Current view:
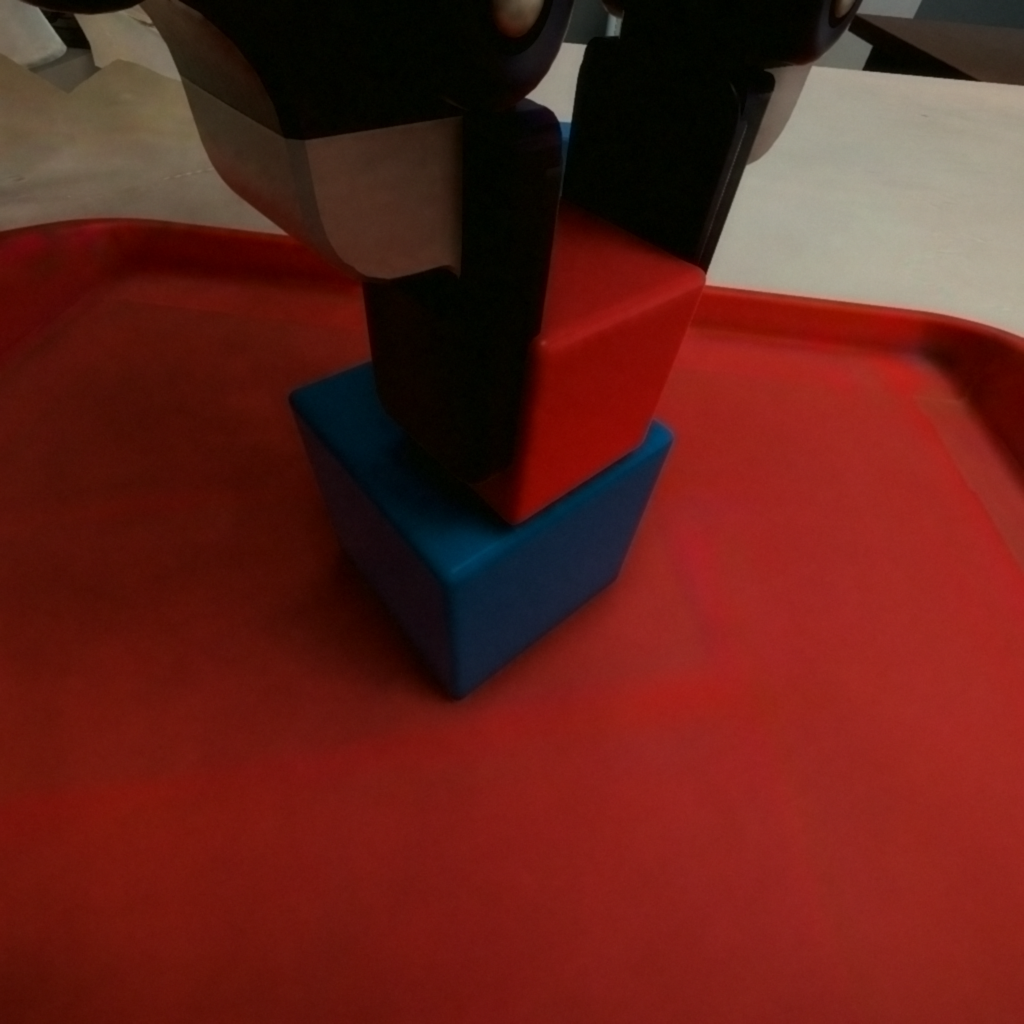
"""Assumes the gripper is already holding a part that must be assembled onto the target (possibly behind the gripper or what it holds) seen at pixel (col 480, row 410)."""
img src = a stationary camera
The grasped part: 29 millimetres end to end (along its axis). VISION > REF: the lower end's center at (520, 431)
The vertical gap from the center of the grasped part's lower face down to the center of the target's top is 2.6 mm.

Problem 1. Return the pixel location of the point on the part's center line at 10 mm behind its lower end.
(527, 381)

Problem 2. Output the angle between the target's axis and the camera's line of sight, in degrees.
50

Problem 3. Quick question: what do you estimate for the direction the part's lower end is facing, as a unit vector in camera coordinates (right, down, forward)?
[-0.09, 0.63, 0.77]

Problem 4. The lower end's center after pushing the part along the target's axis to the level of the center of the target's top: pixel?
(518, 443)

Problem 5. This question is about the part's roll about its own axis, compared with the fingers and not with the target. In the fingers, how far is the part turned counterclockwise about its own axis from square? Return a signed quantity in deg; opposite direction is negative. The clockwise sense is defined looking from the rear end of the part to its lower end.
-1

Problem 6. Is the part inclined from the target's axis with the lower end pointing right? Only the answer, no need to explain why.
no

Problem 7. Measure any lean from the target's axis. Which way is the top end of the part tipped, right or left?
It's tipped right.

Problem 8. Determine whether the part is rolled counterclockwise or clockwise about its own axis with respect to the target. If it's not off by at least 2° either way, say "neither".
neither

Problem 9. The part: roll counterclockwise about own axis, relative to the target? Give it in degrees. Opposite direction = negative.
1

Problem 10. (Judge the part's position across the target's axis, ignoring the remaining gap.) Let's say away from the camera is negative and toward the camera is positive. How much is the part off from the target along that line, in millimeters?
+8 mm

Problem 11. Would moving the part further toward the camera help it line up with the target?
No
